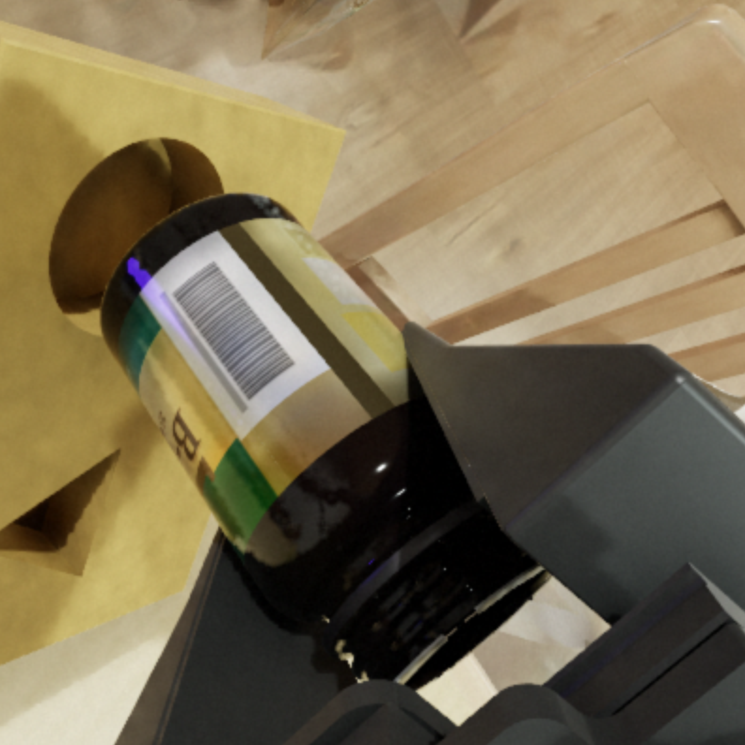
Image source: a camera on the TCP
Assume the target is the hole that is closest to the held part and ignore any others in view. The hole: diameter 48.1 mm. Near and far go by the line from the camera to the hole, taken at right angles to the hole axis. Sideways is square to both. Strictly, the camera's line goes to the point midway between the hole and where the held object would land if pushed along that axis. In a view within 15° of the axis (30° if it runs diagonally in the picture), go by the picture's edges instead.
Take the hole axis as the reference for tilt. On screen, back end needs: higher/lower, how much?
Higher, 15.9°
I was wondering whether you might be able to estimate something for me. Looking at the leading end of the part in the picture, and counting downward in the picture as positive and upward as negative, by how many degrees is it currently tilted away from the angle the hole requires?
-15.9°
